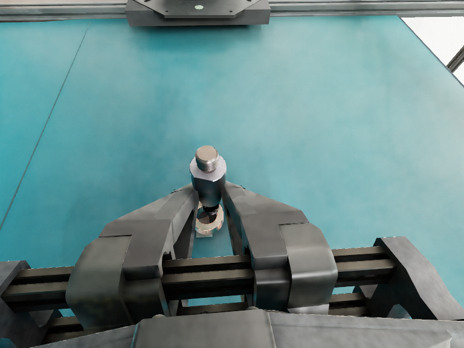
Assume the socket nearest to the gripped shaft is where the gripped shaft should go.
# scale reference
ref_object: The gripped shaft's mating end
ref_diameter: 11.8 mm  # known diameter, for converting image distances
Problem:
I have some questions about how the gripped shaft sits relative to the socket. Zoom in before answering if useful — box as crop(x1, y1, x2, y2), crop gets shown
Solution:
crop(150, 160, 250, 260)
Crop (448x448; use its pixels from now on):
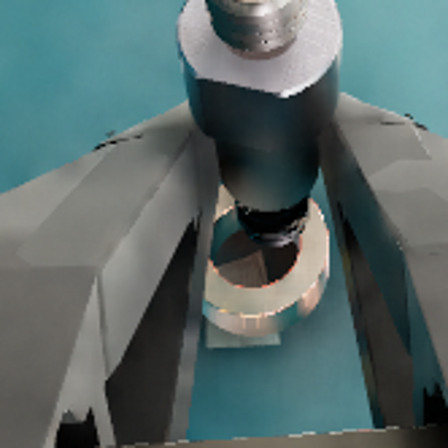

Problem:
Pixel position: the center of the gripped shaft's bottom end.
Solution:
(274, 217)

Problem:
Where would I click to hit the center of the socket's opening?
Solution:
(254, 243)

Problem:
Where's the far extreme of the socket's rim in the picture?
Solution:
(249, 201)

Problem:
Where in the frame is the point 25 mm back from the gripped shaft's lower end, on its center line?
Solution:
(269, 146)

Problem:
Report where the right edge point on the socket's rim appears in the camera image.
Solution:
(300, 236)

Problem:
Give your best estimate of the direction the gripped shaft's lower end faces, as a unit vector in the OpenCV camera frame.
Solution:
[-0.04, 0.53, 0.84]

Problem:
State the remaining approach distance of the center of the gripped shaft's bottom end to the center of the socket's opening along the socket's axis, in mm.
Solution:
6.0 mm

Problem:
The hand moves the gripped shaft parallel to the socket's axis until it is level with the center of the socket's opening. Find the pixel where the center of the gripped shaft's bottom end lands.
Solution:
(276, 232)

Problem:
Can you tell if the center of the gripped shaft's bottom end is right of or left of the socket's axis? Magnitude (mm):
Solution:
3.9 mm right

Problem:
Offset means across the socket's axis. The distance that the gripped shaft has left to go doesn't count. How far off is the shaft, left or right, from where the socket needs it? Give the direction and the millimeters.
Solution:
3.9 mm right

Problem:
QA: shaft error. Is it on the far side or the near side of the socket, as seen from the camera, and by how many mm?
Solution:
Far side, 1.5 mm

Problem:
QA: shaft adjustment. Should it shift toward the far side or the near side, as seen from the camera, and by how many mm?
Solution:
Near side, 1.5 mm

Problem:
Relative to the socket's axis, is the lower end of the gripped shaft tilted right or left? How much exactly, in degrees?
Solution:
1° left

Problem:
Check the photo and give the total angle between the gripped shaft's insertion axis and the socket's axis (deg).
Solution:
1
